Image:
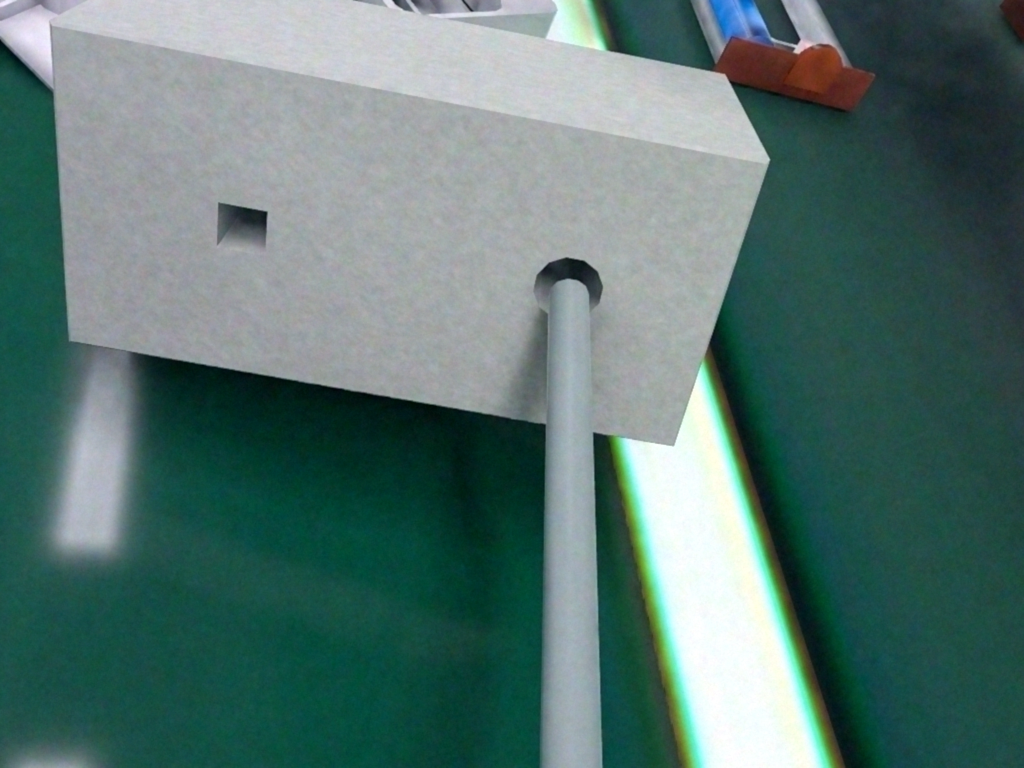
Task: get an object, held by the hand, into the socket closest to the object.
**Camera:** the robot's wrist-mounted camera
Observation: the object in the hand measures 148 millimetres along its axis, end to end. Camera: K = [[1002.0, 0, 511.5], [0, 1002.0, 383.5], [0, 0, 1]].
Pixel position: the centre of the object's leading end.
(568,295)
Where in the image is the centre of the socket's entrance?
(568,289)
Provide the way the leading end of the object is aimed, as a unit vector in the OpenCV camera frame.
[0.04, -0.69, 0.73]
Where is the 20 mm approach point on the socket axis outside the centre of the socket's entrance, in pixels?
(569,345)
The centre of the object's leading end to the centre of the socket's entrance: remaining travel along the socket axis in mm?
2.1 mm
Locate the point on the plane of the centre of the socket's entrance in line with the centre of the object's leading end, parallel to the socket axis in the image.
(568,289)
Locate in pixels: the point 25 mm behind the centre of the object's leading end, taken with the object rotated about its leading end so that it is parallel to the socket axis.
(570,369)
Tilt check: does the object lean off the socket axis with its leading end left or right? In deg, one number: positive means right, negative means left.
0.5
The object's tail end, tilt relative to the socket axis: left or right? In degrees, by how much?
0.5° left
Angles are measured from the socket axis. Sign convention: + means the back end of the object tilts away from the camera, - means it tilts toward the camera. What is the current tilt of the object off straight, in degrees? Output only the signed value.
+11.3
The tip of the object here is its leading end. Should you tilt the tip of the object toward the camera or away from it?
away
